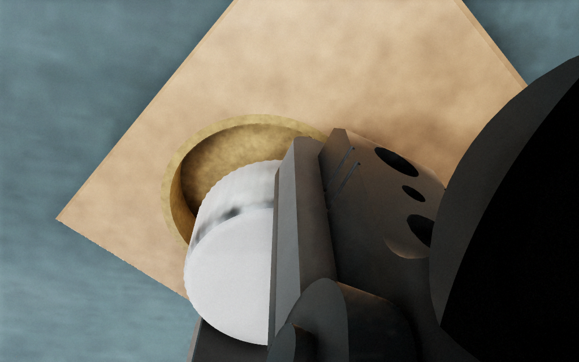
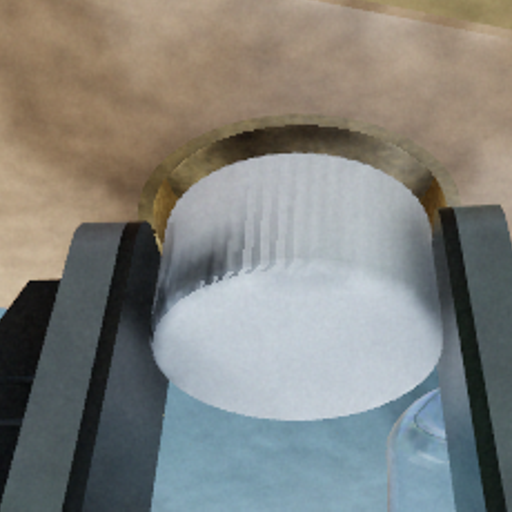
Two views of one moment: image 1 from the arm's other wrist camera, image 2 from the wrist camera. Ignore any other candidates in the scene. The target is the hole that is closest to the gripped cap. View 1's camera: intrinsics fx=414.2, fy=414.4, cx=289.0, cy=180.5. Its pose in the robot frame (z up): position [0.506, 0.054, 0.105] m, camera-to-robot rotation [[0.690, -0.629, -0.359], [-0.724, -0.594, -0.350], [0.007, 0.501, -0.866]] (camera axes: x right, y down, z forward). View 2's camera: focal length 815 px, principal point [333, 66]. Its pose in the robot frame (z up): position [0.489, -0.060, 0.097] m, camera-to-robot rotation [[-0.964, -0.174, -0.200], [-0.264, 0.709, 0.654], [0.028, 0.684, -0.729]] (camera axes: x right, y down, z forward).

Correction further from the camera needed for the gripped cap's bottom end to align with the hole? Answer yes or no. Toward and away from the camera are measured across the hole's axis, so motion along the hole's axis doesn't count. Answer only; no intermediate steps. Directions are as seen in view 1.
no

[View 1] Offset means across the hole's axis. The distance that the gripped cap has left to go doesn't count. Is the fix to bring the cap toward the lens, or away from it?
Toward the lens, 1.4 mm.

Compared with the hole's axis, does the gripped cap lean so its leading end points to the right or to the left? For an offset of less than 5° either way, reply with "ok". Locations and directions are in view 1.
ok

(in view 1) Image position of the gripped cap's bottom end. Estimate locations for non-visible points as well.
[278, 227]

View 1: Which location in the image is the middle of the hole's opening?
[262, 209]

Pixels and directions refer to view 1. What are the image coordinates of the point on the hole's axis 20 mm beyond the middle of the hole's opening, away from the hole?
[256, 277]

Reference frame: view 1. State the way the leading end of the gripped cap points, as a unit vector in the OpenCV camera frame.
[-0.04, -0.51, 0.86]

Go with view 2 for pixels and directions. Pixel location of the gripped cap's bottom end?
[299, 234]

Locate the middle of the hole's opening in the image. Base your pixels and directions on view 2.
[301, 224]

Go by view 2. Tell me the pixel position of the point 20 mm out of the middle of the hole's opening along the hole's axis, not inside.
[300, 373]

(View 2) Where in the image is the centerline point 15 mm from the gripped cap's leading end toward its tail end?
[297, 347]

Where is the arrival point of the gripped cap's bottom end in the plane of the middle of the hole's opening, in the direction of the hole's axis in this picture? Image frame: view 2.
[299, 206]

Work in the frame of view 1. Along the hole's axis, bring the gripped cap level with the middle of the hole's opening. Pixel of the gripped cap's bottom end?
[278, 215]

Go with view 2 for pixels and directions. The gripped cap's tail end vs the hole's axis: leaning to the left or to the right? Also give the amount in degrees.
0°
